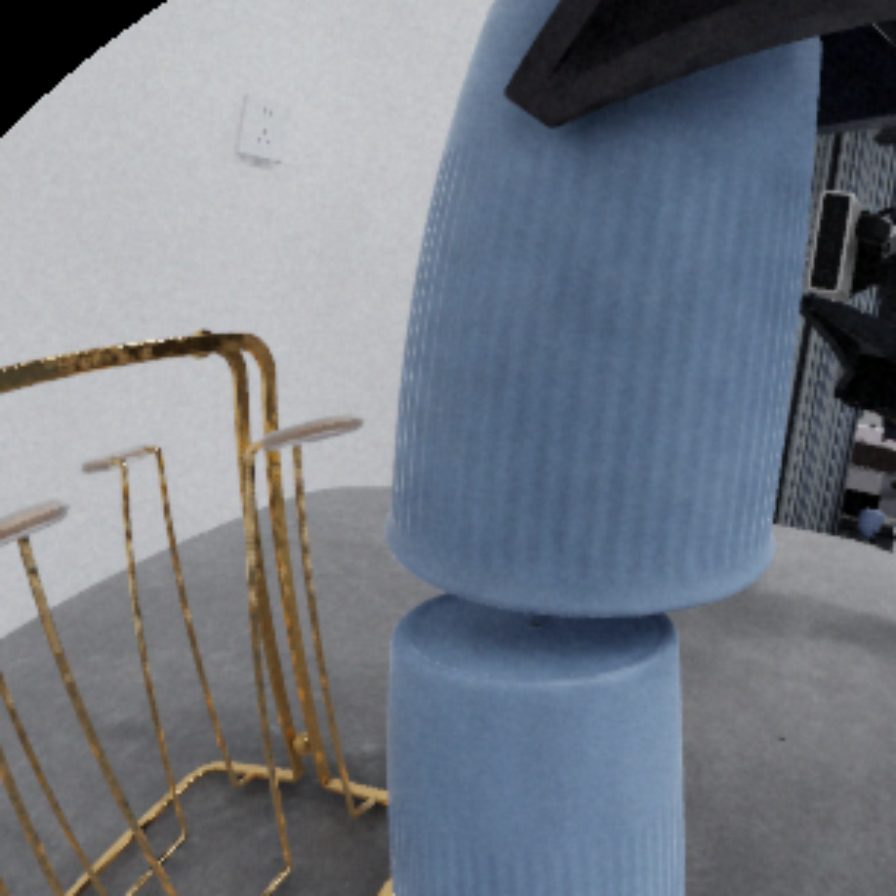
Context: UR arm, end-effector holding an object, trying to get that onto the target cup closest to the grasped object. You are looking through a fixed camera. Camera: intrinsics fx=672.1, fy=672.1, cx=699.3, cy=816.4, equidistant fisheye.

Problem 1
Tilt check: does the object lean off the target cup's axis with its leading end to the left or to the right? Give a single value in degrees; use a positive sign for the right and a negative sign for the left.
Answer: -1
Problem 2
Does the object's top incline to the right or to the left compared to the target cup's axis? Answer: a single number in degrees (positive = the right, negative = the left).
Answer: 1
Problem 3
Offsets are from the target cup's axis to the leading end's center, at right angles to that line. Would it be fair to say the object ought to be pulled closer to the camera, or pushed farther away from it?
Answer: pulled
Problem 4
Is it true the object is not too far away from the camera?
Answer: No
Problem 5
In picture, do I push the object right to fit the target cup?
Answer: No
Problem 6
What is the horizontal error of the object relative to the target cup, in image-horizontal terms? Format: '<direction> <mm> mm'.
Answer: right 8.5 mm
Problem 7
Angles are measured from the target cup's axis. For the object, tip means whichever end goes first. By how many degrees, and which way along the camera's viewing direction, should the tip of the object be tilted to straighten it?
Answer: 12° toward the camera
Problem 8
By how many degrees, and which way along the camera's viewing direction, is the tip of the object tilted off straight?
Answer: 12° away from the camera
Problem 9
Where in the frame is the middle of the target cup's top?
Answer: [535, 620]
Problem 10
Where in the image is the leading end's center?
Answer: [581, 517]
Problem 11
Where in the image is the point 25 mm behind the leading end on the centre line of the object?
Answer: [592, 409]
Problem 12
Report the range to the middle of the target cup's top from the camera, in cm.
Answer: 13.3 cm
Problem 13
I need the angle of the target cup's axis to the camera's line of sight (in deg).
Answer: 69
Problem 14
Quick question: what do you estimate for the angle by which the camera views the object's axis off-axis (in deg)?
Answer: 66
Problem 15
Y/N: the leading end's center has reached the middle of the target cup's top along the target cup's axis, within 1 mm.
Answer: no
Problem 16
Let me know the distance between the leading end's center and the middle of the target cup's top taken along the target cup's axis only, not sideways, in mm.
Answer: 15.9
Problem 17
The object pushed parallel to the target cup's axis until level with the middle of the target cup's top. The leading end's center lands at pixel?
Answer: [577, 585]
